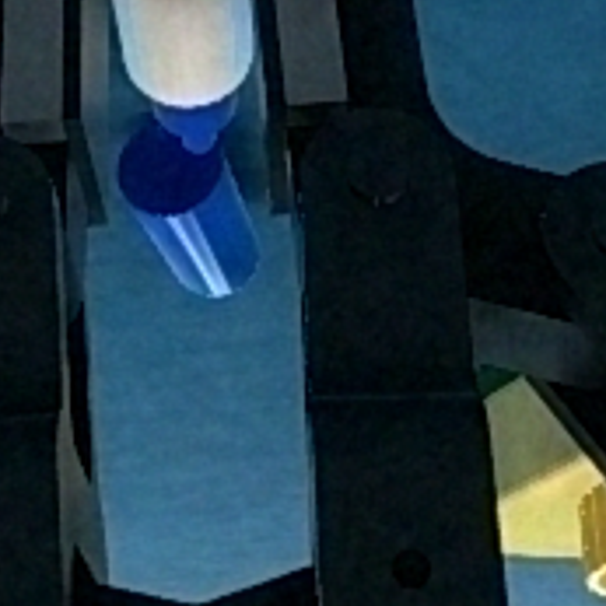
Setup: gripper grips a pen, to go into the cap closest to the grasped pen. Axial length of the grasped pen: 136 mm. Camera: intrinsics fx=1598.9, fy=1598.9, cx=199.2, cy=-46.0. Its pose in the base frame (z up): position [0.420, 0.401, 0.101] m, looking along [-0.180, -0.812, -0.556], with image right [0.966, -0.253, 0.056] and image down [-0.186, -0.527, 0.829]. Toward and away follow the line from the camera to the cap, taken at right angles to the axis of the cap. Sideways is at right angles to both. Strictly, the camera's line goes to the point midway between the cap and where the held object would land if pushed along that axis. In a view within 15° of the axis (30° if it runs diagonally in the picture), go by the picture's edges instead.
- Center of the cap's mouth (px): (169, 166)
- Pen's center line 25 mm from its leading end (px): (187, 38)
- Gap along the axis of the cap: 0.65 cm
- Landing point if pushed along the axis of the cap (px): (209, 161)
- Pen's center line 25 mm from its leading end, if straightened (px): (152, 42)
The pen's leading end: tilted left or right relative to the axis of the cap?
Left
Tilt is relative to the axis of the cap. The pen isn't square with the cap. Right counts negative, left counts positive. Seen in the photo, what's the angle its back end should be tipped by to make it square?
8°
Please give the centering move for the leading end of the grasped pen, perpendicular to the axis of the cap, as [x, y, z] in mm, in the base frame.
[-5.3, 0.2, -0.1]
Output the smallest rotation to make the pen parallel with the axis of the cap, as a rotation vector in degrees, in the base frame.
[0, 0, 9]
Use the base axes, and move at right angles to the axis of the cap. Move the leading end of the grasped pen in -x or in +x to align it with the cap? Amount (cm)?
-x, 0.53 cm
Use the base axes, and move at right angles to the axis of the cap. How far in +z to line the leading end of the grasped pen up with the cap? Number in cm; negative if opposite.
-0.01
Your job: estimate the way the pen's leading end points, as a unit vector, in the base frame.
[-0.20, -0.98, 0.00]
